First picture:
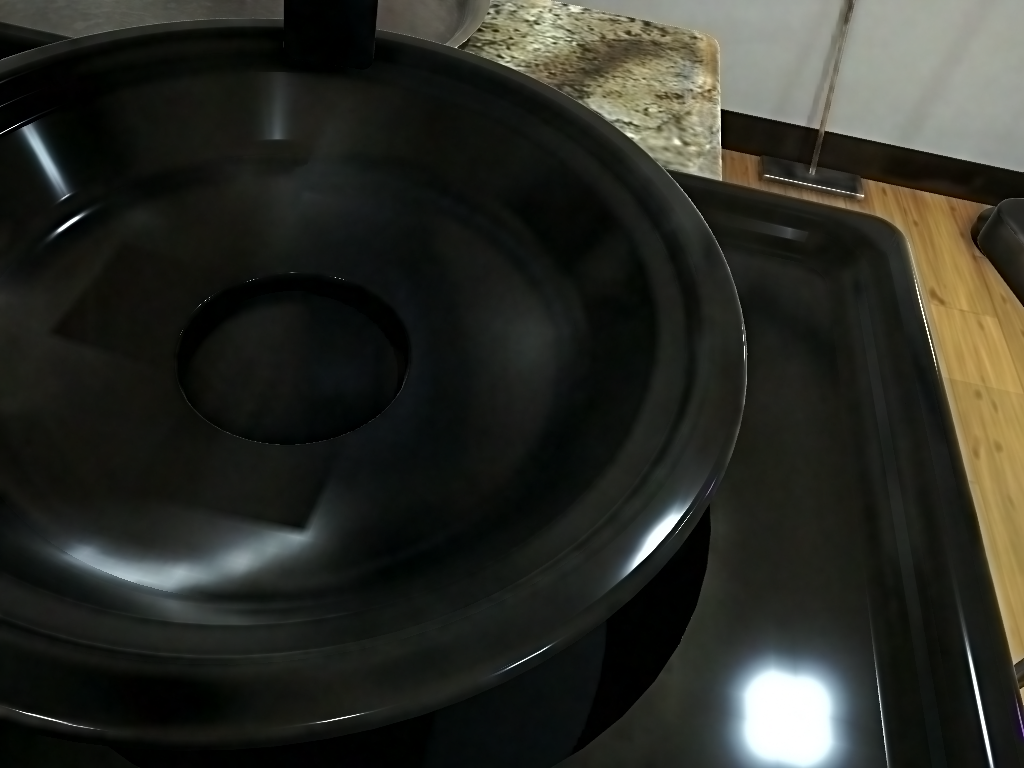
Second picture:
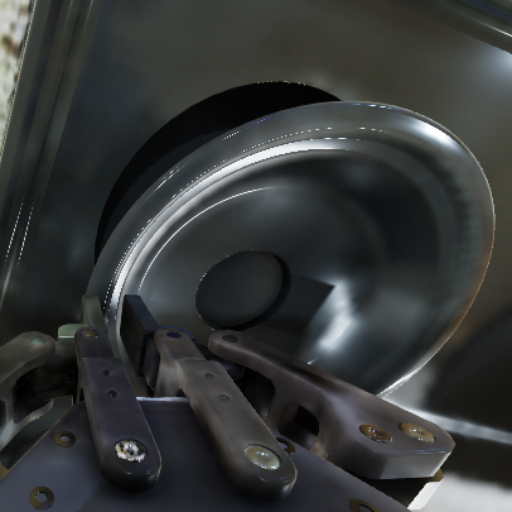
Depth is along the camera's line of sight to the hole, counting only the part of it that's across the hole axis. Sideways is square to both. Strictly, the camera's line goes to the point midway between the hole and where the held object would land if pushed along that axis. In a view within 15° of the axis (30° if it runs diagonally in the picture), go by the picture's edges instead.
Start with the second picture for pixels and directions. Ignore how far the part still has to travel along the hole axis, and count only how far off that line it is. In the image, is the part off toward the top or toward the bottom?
Bottom
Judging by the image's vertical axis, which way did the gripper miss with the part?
Down
